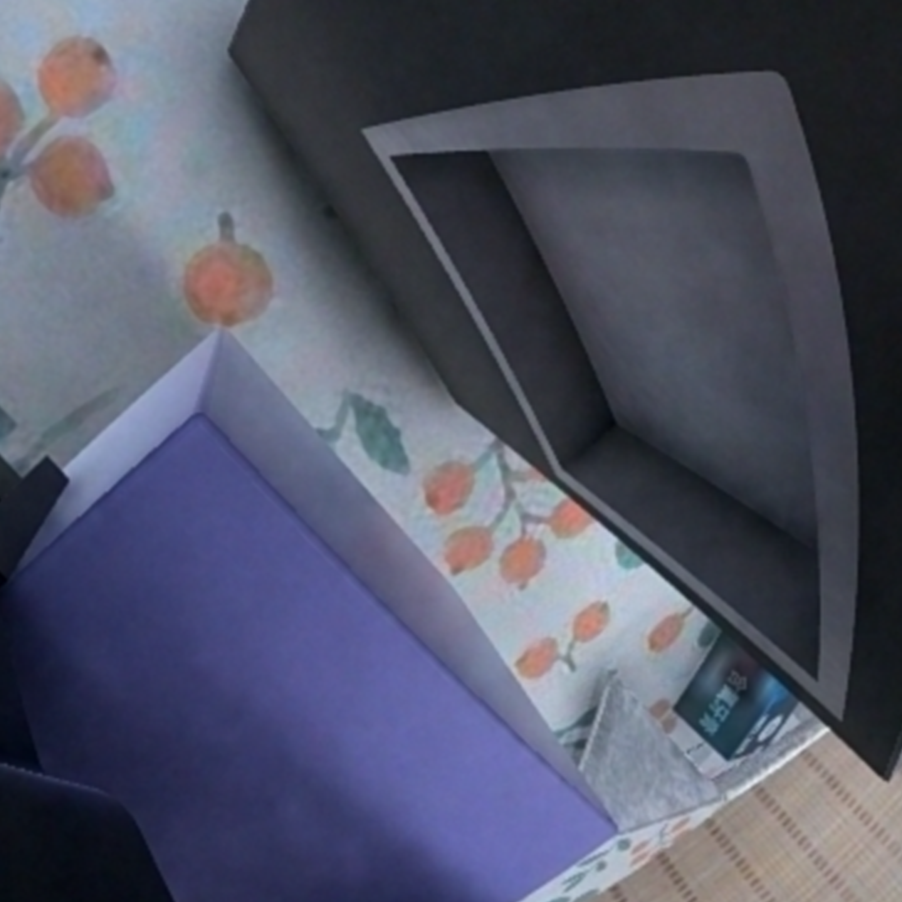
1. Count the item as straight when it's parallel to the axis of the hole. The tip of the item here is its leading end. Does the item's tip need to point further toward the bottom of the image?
Yes
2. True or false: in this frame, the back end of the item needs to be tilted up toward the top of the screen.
True
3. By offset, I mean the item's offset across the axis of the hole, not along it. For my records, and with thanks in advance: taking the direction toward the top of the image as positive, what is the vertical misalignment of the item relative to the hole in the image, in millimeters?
+1.5 mm
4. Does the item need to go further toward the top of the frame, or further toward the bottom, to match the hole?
Further toward the bottom
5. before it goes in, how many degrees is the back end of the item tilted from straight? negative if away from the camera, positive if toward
-2°
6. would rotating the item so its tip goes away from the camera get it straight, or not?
yes
